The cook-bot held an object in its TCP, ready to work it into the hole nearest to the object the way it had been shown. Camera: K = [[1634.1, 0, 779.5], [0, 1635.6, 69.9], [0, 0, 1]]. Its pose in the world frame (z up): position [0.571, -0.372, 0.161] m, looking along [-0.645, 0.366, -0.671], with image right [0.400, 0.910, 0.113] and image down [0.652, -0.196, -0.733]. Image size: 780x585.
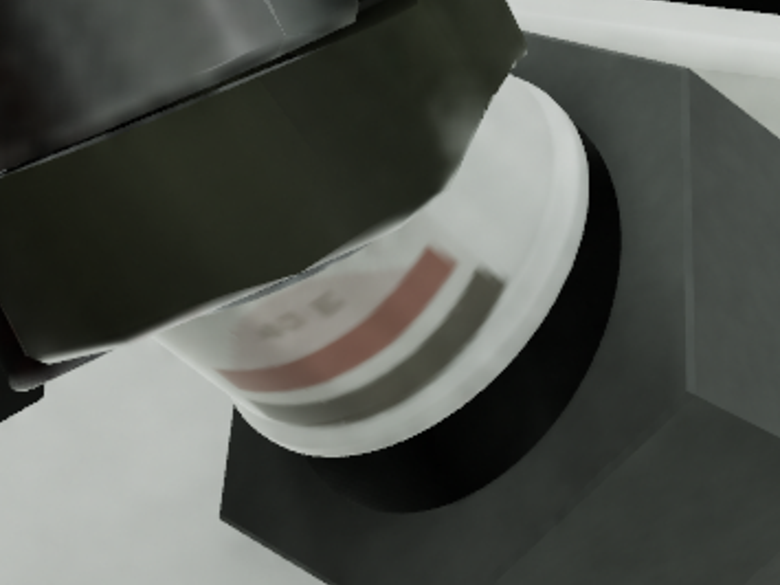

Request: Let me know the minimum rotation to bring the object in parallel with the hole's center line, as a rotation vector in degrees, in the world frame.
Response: [7, 6, 5]

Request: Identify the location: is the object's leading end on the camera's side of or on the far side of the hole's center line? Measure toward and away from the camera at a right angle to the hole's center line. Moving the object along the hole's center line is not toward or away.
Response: far side

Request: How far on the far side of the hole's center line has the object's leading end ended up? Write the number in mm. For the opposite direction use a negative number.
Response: 3

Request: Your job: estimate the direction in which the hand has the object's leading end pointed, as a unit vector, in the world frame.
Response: [0.13, 0.54, -0.83]

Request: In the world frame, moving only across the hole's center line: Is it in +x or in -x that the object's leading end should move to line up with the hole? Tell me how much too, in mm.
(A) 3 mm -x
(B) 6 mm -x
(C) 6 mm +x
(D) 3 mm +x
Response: D

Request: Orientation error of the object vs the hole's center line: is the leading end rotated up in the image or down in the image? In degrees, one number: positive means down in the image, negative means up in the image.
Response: 10

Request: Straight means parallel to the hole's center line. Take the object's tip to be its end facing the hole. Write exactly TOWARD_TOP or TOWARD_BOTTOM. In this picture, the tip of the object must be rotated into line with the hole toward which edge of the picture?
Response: TOWARD_TOP

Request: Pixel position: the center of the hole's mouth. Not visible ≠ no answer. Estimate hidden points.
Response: [445, 296]

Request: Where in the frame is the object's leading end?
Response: [412, 262]

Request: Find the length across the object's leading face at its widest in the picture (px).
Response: 439 px

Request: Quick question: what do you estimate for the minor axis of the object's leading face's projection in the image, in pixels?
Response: 265 px

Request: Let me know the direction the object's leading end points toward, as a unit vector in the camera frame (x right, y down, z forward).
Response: [0.45, 0.59, 0.67]

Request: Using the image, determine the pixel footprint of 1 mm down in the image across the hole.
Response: 9.7

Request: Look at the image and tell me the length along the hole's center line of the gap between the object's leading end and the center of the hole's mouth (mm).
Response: 4 mm

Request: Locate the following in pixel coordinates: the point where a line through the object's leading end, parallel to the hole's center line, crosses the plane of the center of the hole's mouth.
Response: [437, 274]

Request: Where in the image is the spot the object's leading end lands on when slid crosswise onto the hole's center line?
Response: [420, 284]
